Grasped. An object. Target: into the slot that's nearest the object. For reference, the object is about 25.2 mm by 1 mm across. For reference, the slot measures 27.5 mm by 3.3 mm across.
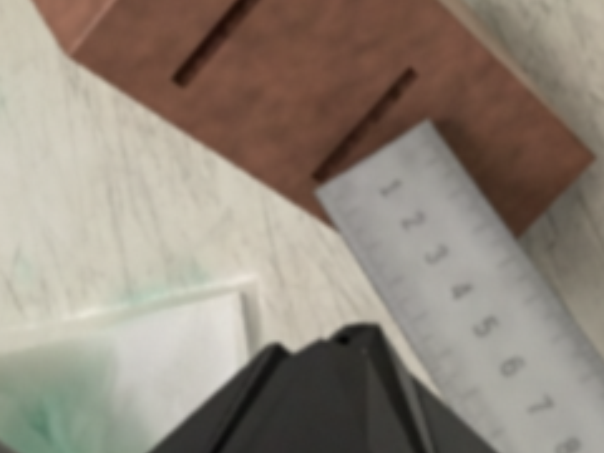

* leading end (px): (371, 156)
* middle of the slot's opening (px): (364, 126)
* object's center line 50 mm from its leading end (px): (487, 328)
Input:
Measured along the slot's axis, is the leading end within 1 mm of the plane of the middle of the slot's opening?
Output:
no
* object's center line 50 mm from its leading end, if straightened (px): (502, 337)
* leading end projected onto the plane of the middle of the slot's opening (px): (355, 134)
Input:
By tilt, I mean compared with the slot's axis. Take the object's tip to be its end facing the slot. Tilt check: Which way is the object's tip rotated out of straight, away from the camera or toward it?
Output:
The tip is rotated 5° away from the camera.
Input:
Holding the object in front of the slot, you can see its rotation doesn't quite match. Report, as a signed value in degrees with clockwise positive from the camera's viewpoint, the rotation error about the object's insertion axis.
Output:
+18 degrees
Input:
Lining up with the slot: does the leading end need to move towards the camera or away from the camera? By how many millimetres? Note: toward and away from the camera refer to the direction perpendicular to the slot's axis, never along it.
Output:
0 mm
